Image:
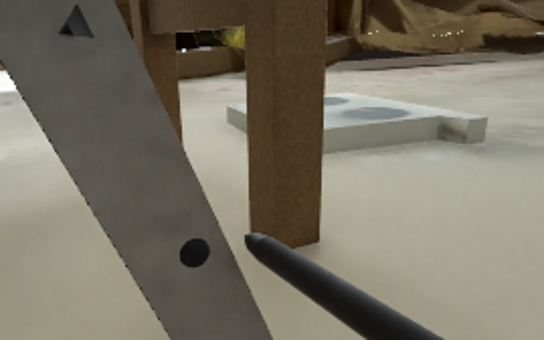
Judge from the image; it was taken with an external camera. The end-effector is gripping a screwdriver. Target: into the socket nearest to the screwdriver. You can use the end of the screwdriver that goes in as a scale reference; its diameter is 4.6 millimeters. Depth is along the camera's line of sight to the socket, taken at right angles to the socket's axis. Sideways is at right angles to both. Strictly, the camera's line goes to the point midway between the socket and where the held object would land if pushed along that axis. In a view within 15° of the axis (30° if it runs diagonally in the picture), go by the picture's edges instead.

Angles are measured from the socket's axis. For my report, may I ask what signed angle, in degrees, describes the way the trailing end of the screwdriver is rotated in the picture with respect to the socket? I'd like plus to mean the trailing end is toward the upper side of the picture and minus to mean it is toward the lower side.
+3.2°
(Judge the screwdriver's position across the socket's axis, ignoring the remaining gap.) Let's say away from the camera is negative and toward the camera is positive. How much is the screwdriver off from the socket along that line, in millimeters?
-4.9 mm
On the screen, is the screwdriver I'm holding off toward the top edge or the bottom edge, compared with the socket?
top
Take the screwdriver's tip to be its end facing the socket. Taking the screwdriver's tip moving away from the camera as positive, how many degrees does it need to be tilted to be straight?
-3.4°
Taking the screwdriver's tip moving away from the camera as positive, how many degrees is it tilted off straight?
3.4°
